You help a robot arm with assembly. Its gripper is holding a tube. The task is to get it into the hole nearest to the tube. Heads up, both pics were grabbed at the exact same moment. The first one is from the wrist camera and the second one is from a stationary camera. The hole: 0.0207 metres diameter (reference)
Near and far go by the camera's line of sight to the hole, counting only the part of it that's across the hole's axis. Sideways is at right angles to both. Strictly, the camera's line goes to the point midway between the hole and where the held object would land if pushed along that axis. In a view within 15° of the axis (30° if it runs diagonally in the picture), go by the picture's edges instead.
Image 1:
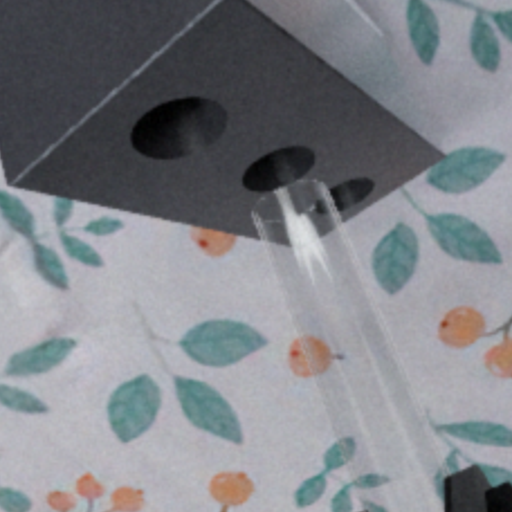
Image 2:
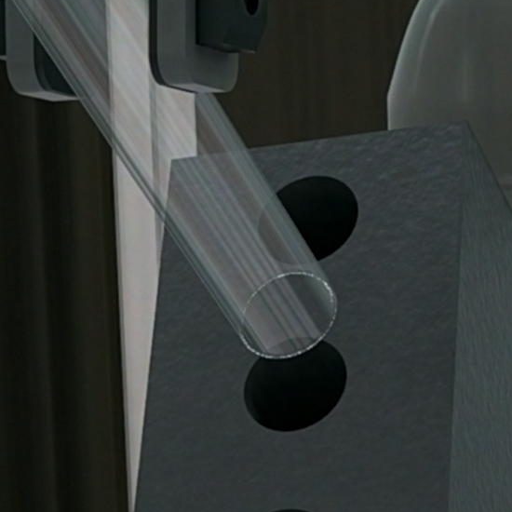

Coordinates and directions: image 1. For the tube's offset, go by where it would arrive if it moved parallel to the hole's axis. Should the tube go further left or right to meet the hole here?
right

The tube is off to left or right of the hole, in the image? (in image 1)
Left

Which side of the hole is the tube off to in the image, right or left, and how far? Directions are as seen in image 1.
Left, 1 mm

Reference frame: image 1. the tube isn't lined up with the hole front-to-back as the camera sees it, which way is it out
forward, toward the camera
